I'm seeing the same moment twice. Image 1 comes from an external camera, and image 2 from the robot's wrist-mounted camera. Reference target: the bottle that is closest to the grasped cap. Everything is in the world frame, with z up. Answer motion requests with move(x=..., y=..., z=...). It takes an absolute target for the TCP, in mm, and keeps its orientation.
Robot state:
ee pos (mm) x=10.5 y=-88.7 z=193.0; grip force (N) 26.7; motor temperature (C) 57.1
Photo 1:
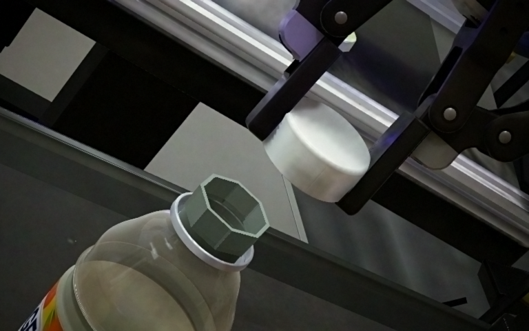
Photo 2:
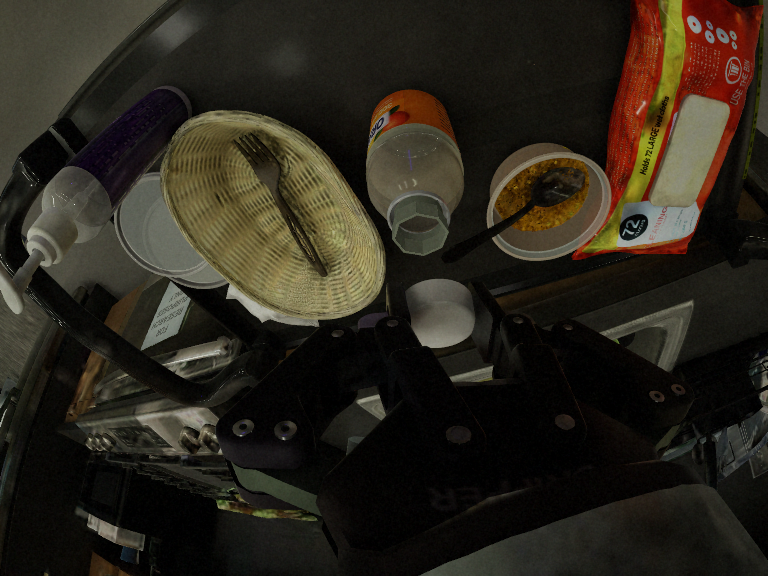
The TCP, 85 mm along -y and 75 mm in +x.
move(x=85.5, y=-173.7, z=193.0)
